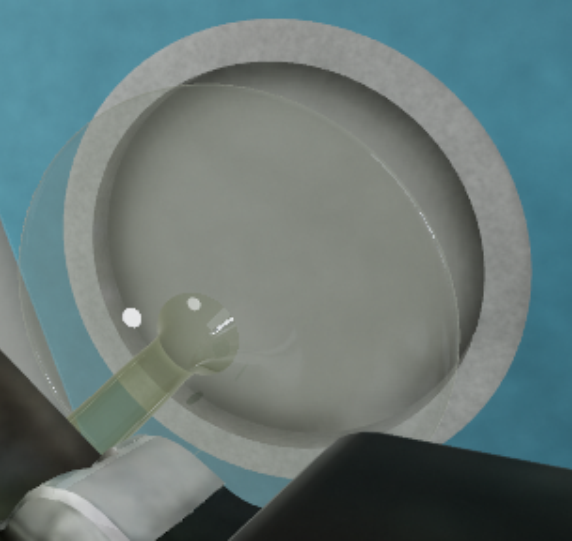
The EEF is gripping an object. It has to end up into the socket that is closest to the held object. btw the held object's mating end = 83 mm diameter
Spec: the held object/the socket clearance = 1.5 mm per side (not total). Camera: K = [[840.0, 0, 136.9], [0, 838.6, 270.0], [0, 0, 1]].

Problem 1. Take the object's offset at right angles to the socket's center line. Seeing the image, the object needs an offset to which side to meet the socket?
The left
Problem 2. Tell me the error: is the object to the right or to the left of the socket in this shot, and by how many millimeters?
To the right, 1 millimeter
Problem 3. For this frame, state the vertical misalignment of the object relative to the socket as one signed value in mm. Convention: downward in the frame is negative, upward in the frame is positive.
+1 mm
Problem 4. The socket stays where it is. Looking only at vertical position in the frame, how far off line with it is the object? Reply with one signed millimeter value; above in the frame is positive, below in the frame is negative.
+1 mm
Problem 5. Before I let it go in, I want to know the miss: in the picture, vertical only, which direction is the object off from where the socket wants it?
Up
